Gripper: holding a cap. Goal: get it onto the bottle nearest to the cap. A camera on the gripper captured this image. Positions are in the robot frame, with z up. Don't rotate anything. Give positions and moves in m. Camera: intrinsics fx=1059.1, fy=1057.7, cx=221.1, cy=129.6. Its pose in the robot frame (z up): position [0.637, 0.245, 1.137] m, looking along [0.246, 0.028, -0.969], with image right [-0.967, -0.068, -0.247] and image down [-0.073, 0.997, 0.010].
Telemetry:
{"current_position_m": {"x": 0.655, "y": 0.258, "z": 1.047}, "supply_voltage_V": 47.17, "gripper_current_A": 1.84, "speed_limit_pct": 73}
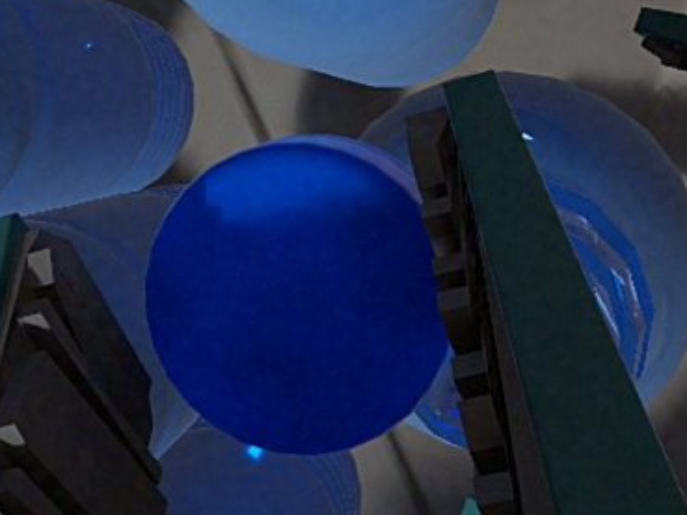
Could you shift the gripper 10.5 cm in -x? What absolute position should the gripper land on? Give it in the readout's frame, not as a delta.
{"x": 0.550, "y": 0.258, "z": 1.047}

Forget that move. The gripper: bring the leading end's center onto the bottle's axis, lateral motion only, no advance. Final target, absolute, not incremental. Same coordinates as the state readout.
{"x": 0.636, "y": 0.262, "z": 1.047}
